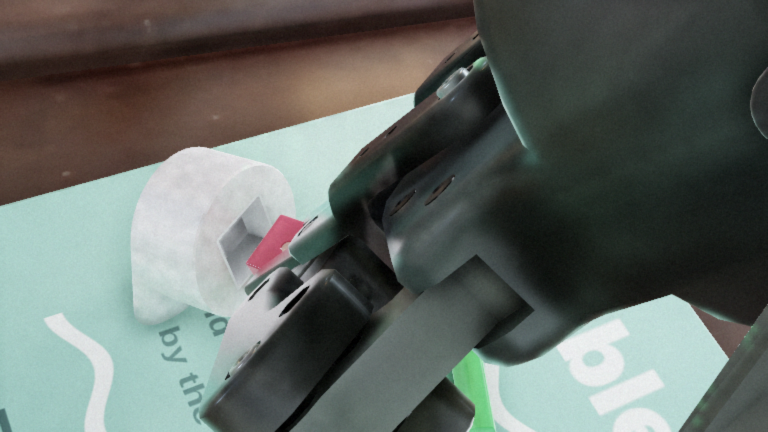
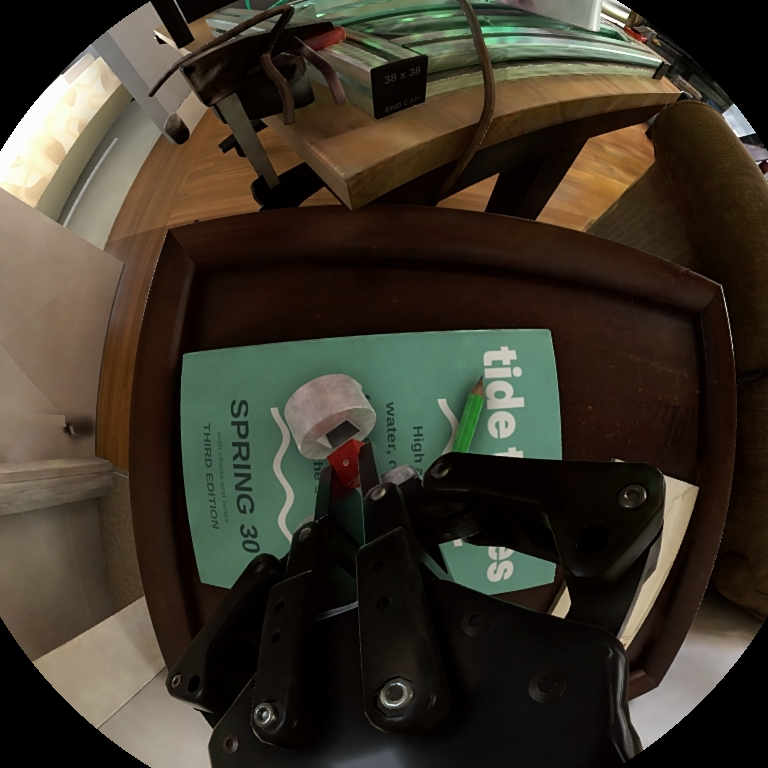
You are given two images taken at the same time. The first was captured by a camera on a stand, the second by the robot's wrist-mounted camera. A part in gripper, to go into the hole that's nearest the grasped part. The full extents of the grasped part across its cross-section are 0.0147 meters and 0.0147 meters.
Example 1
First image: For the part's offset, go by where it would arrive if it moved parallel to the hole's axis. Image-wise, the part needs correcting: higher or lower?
Higher

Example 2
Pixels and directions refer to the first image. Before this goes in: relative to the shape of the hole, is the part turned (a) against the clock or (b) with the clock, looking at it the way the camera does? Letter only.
a

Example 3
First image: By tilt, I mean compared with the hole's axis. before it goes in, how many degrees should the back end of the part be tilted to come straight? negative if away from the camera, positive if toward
-2.7°

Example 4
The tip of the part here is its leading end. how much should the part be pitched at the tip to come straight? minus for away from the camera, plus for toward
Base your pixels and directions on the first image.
+2.7°

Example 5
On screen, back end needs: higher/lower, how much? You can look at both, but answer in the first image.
Higher, 2.1°

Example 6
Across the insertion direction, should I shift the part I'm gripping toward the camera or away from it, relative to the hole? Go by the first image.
I should shift it toward the camera.

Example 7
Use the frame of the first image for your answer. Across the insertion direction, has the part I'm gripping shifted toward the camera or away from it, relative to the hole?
It has shifted away from the camera.

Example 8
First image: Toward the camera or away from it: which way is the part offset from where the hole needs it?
Away
